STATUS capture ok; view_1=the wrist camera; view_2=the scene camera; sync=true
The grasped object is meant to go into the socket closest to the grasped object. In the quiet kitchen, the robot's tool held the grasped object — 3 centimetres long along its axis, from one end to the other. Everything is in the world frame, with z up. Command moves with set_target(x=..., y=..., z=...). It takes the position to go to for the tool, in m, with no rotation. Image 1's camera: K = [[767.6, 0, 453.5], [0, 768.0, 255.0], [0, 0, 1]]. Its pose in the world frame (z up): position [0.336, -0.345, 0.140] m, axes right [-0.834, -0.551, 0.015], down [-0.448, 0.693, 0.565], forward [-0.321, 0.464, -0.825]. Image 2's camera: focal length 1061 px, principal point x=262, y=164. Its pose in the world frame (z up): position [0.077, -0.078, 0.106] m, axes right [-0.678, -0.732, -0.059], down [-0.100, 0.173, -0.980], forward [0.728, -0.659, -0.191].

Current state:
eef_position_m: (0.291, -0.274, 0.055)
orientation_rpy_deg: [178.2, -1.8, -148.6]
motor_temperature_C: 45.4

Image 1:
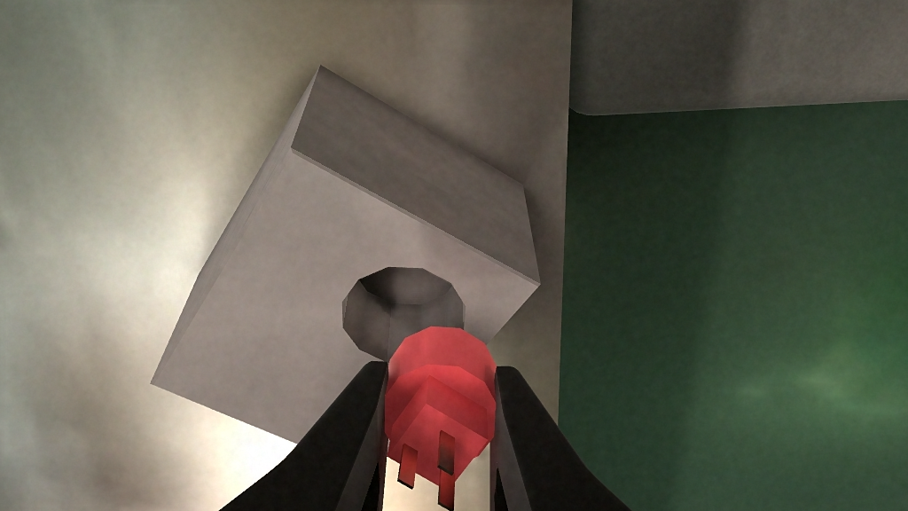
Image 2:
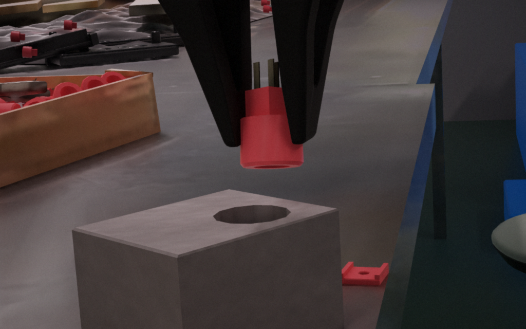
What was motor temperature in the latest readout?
45.4 C
